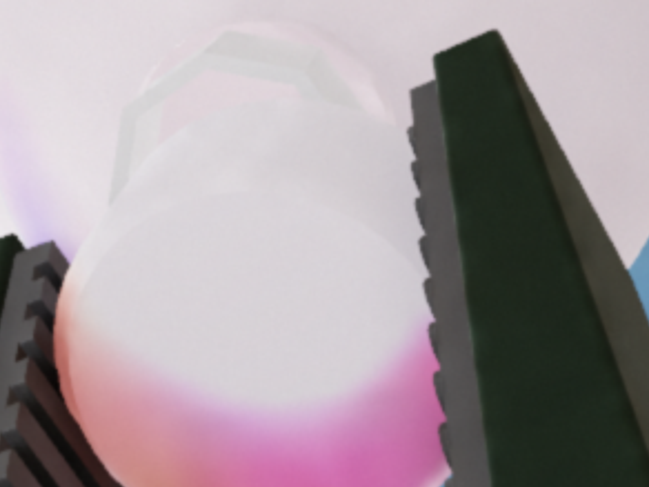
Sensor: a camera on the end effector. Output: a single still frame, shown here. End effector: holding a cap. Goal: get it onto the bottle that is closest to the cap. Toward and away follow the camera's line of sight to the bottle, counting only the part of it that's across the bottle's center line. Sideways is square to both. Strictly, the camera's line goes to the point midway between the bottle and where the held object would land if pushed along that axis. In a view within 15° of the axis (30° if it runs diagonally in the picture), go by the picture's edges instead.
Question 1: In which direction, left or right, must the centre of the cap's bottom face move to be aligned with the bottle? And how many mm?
left, 7.8 mm

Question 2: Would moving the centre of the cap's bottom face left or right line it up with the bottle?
left

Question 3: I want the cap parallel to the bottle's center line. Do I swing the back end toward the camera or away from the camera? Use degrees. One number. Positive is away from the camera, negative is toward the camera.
-4

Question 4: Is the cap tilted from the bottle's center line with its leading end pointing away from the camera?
no
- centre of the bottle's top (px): (234, 180)
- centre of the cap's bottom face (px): (296, 278)
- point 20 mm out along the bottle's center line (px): (191, 243)
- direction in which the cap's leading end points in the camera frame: [0.21, -0.18, 0.96]
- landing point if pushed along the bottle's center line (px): (334, 193)
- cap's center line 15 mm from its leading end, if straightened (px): (265, 346)
